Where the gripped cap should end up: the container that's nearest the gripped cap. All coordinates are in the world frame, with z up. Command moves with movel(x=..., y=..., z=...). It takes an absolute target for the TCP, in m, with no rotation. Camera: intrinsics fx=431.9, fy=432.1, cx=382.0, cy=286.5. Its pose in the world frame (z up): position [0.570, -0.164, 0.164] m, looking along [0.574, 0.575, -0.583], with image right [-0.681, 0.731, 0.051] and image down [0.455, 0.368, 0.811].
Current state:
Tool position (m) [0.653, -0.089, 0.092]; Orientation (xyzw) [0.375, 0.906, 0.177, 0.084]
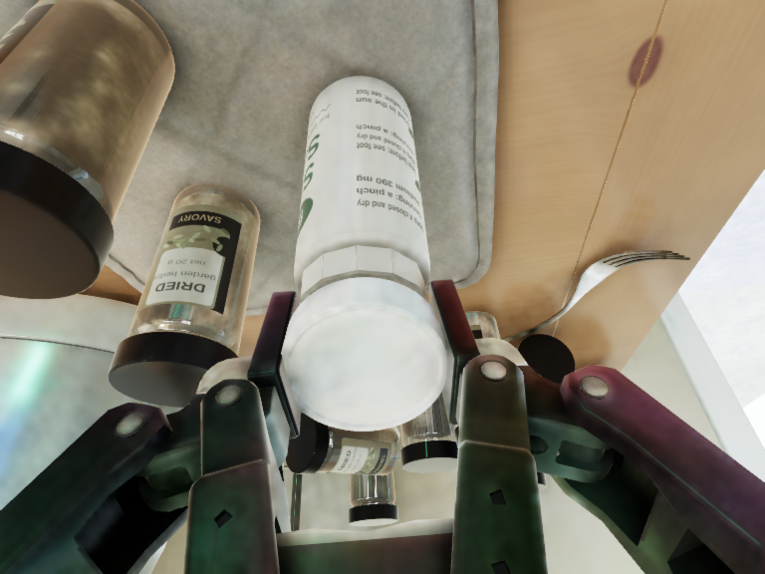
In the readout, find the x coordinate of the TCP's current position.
0.653 m
